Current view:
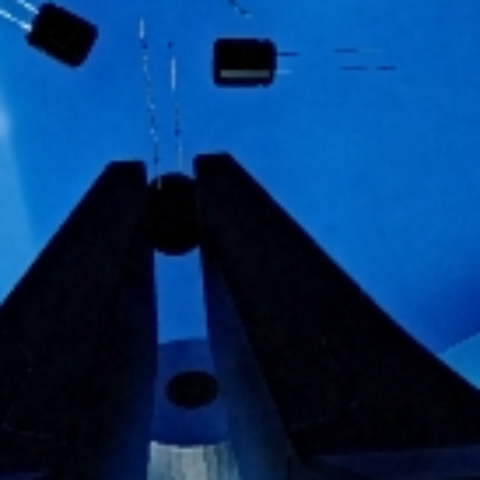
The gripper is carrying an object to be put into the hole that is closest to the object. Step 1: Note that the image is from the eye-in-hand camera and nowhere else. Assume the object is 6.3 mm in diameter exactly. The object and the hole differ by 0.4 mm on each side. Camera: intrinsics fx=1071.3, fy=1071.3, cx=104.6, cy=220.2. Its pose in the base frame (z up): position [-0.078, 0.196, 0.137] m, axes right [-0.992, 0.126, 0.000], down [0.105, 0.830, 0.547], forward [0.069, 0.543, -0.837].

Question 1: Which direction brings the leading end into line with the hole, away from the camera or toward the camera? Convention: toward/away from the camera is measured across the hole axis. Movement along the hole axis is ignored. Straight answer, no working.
away
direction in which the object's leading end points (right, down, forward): [0.12, 0.79, 0.60]
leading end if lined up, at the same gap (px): [175, 230]
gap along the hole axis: 2.5 cm
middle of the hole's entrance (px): [192, 389]

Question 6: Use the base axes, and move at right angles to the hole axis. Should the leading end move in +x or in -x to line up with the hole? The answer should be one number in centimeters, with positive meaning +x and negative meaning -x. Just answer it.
0.0

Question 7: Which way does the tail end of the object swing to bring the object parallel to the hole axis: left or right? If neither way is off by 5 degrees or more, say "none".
none
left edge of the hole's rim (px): [164, 391]

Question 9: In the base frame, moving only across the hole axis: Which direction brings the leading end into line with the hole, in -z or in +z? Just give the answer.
-z
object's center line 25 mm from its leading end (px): [158, 52]
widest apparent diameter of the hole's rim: 55 px
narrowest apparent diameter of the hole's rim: 37 px
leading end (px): [176, 241]

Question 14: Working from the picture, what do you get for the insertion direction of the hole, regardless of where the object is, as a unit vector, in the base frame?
[0.00, 1.00, 0.00]
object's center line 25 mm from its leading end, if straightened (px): [155, 45]

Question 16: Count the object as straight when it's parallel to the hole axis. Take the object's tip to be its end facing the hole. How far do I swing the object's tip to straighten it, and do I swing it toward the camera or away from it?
4°, toward the camera

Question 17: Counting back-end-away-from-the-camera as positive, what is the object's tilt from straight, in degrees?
-4 degrees

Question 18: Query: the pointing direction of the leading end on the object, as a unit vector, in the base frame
[0.01, 1.00, -0.07]
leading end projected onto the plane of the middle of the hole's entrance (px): [194, 400]

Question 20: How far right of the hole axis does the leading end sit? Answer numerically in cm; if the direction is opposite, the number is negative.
0.0
